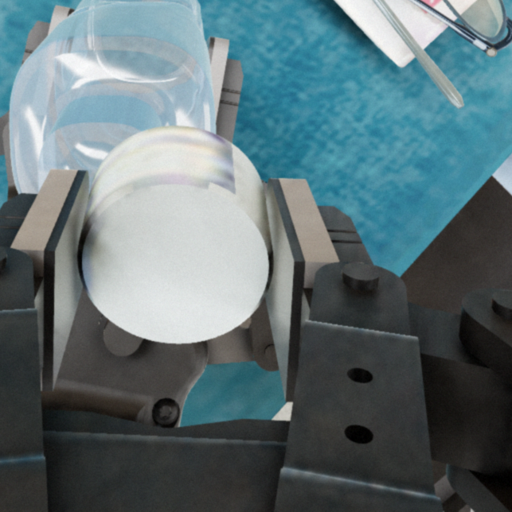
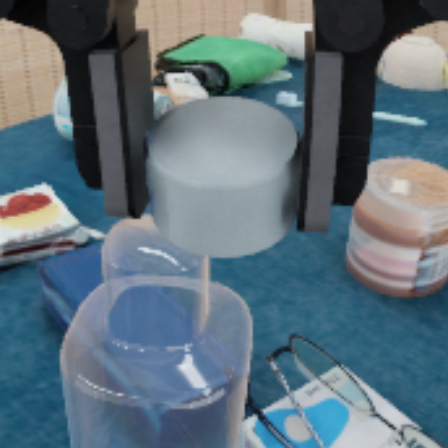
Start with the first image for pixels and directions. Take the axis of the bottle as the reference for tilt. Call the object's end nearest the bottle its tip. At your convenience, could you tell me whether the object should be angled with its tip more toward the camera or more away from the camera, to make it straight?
Away
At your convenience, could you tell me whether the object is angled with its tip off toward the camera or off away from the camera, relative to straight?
Toward
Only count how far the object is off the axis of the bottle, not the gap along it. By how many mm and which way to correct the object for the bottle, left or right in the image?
15.9 mm left
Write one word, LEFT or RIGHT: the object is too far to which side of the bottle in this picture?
RIGHT
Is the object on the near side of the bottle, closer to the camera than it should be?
Yes
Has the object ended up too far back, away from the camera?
No
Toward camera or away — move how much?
2.7 mm away from the camera.
